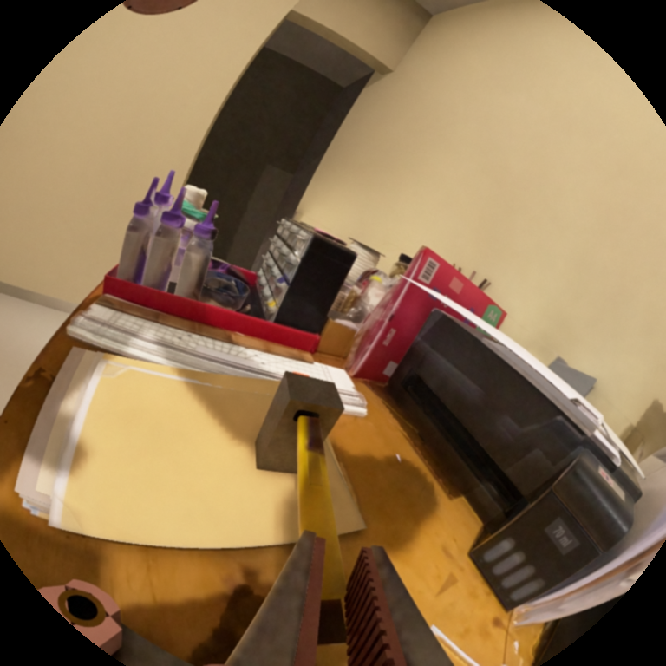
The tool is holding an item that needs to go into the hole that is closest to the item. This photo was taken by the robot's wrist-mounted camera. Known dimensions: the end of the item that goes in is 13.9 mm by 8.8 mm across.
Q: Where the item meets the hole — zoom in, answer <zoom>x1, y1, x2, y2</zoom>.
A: <zoom>250, 400, 360, 510</zoom>
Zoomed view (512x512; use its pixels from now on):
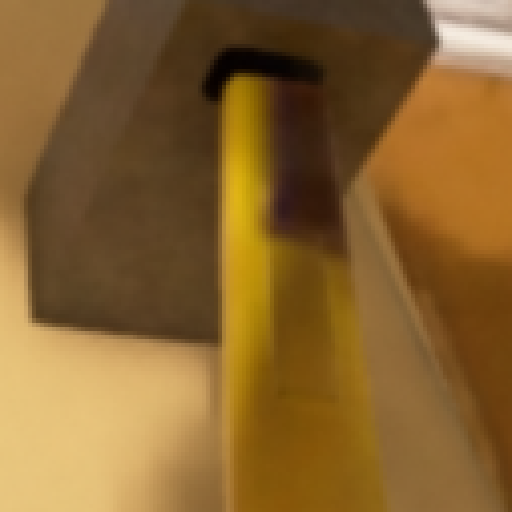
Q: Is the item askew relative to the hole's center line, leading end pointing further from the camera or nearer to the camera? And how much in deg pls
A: 14 deg further
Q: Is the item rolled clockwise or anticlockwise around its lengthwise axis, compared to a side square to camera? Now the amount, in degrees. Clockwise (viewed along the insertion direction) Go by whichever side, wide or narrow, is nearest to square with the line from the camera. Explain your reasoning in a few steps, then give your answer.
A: Across its leading end, its midline runs from (225, 91) to (320, 104)
Square to the camera, that would run from (225, 100) to (321, 95)
So it's rolled about 13° clockwise
Final answer: 13 deg clockwise
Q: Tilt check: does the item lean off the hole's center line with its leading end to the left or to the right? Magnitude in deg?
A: 5 deg right
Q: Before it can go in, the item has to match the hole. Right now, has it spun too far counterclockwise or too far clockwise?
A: counterclockwise
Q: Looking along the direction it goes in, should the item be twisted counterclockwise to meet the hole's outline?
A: No.
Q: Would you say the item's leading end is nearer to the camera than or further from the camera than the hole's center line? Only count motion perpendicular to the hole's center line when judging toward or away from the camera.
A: further
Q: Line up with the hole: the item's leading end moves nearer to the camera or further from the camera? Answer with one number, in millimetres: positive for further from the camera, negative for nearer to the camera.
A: -2.2
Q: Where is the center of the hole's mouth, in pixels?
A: (262, 81)
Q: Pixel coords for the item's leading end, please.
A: (273, 98)
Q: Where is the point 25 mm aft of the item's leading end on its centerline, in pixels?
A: (281, 212)
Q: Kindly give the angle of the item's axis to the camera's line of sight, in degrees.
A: 33
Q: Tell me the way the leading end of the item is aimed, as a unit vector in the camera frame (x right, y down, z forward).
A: [-0.12, -0.25, 0.96]
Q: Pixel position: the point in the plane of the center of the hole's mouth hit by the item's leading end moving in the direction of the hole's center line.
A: (271, 91)
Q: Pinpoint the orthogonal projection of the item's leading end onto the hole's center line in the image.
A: (264, 88)
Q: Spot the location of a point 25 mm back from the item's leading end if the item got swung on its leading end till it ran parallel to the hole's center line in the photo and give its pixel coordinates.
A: (308, 243)
